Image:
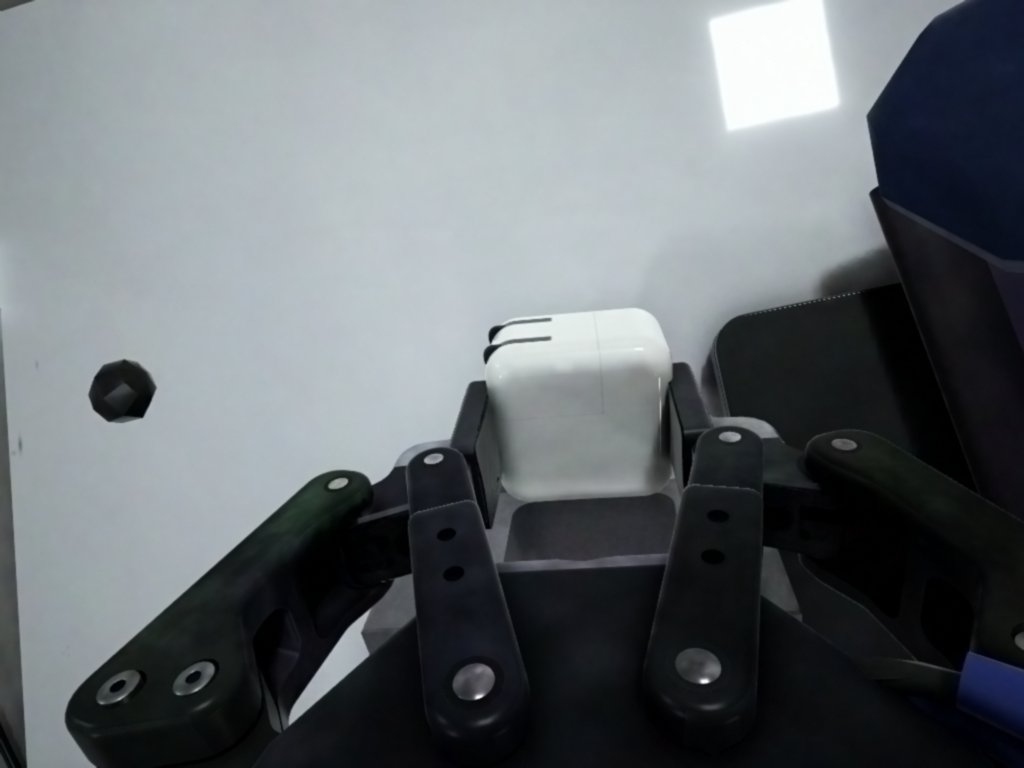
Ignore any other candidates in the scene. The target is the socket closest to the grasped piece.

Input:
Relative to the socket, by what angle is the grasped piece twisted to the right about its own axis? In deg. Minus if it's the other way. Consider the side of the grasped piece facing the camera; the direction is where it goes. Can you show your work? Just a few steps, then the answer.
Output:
Across its leading end, its midline runs from x=517, y=479 to x=655, y=471
Matched to the socket, that would run from x=517, y=477 to x=656, y=473
So it's rolled about 3° to the right
=> 3
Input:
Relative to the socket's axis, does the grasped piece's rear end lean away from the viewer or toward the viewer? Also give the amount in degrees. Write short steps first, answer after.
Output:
Leading end at x=585, y=475
30 mm back along its center line: x=578, y=380
If it were straight, that would be at x=569, y=381
The difference has a component of 1.1 px toward the viewer
At about 1.66 px/mm, that's 1.1 / 1.66 = 0.7 mm
Its rear end leans asin(0.7 / 30) = 1° that way, so its leading end points away from the viewer
=> toward, 1°
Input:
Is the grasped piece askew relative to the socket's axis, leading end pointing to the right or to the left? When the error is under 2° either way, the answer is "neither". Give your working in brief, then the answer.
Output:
Leading end at x=585, y=475
30 mm back along its center line: x=578, y=380
If it were straight, that would be at x=569, y=381
The difference has a component of 8.5 px to the right
At about 3.85 px/mm, that's 8.5 / 3.85 = 2.2 mm
Its rear end leans asin(2.2 / 30) = 4° that way, so its leading end points to the left
=> left
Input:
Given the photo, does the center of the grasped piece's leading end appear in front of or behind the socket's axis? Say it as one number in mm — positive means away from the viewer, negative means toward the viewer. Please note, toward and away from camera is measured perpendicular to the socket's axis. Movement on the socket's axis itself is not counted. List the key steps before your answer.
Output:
Leading end at x=585, y=475, socket at x=591, y=531
Gap along the axis ≈ 12.4 mm
Pushed straight in, it lands at x=591, y=510
Its miss has a component of 20.5 px away from the viewer
Scale that way ≈ 2.25 px/mm
Offset = 20.5 / 2.25 = 9.1 mm
=> 9.1
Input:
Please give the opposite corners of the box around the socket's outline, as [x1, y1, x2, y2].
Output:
[500, 491, 685, 576]
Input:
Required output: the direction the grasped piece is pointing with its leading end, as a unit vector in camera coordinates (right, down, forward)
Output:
[0.12, 0.89, 0.45]
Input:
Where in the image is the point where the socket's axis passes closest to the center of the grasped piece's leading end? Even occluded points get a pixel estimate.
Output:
x=584, y=495
